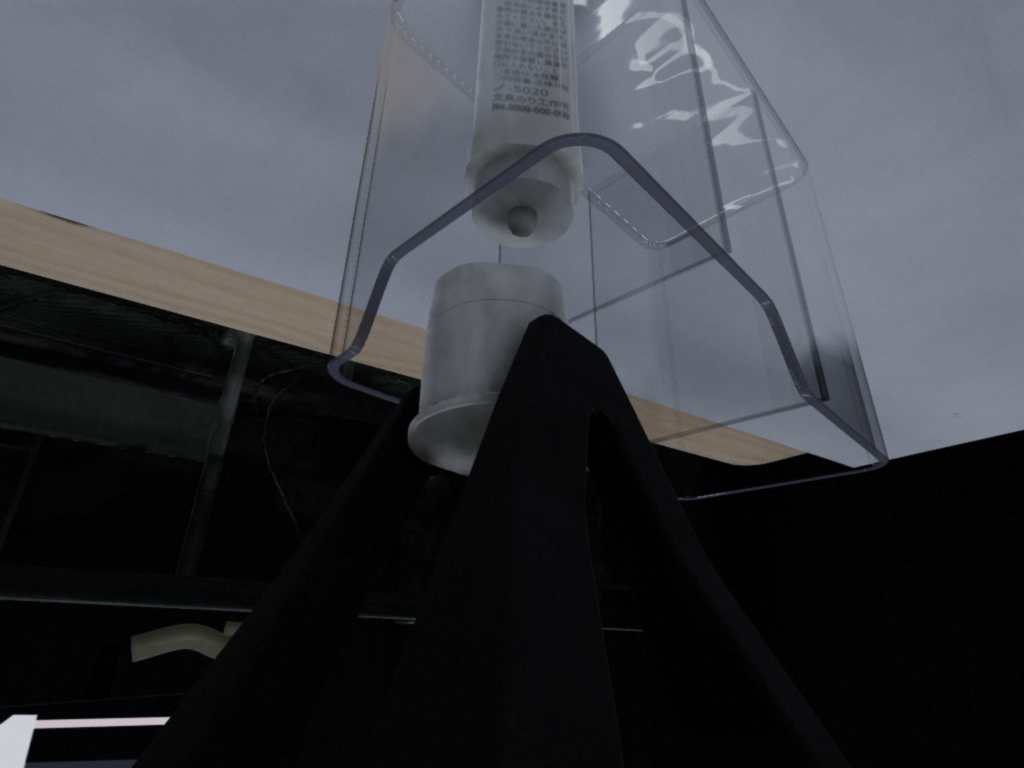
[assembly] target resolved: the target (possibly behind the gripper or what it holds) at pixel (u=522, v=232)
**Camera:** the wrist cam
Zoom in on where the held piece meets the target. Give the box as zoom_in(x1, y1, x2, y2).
zoom_in(340, 160, 640, 460)
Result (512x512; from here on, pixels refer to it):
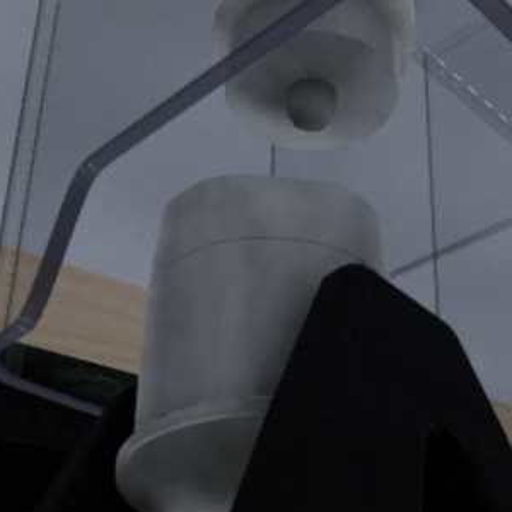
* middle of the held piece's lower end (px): [268, 251]
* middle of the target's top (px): [310, 123]
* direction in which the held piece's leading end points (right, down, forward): [-0.02, -0.86, 0.51]
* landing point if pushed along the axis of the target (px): [272, 125]
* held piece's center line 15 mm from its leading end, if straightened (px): [263, 386]

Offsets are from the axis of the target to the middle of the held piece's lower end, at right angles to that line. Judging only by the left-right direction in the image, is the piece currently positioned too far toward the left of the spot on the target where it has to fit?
Yes

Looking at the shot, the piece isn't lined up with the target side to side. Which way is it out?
Left

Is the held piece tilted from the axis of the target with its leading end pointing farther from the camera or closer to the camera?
farther
